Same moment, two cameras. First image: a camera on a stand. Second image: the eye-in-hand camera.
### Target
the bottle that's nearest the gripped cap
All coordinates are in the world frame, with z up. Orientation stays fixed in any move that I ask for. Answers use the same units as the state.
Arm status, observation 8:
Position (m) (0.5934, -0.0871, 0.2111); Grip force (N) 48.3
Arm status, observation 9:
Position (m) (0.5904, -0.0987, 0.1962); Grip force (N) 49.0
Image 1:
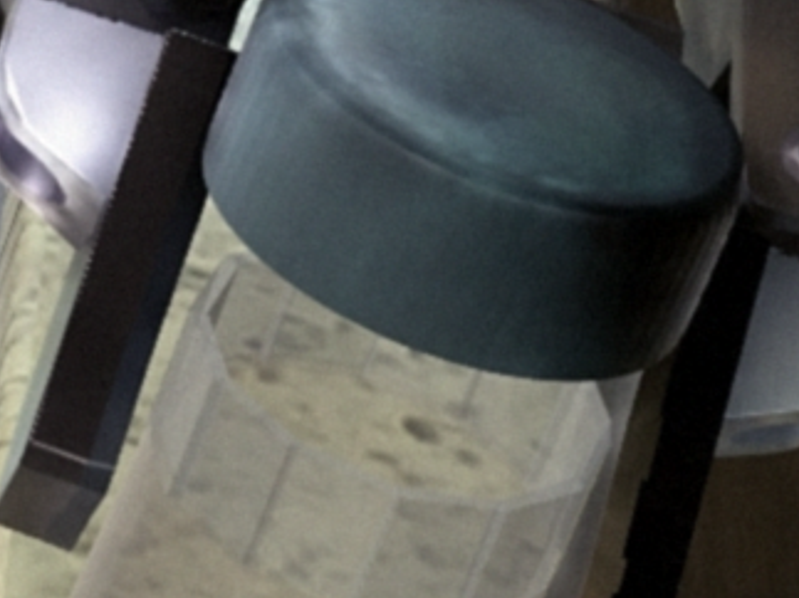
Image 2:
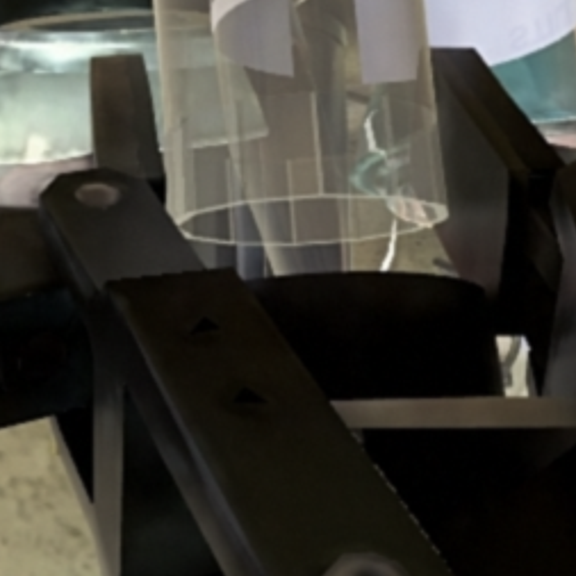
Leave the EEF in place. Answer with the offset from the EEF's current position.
(0.0000, 0.0000, 0.0000)

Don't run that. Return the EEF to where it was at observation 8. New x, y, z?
(0.5934, -0.0871, 0.2111)
